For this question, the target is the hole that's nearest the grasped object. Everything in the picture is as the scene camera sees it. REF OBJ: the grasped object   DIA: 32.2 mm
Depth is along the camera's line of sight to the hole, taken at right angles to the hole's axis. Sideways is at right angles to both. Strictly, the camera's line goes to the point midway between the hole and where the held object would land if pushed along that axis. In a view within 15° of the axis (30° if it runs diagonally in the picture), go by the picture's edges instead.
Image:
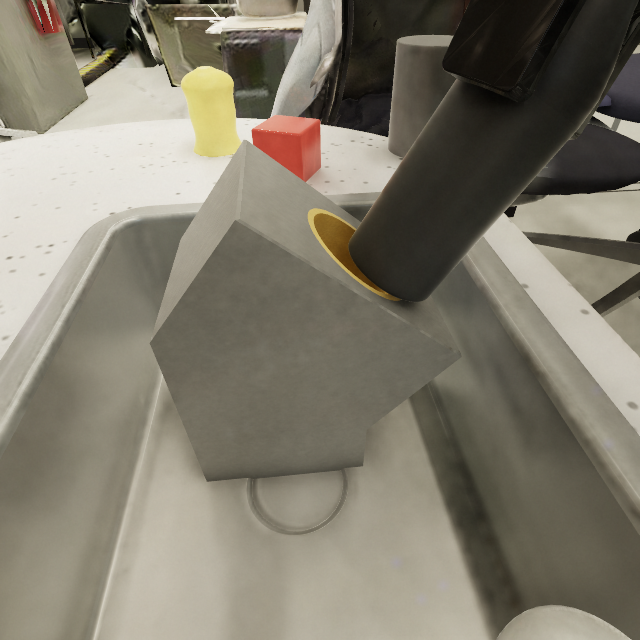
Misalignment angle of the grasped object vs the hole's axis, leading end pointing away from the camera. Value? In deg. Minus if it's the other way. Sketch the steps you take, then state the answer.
If it were straight, the grasped object would be seen about 74° from end-on
It's seen about 66° from end-on
Its back end leans 74 - 66 = 8° towards the camera, so its leading end points away from the camera
So: 8
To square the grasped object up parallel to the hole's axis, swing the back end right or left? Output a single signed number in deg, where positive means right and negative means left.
7
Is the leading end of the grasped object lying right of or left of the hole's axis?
Right
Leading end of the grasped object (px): (388, 269)
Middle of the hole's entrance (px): (358, 252)
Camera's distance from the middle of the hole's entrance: 14.1 cm
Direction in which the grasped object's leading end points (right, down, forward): [-0.47, 0.67, 0.58]
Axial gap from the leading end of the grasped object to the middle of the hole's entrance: 3.1 mm
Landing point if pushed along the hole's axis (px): (381, 275)
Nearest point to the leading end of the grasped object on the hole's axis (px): (364, 246)
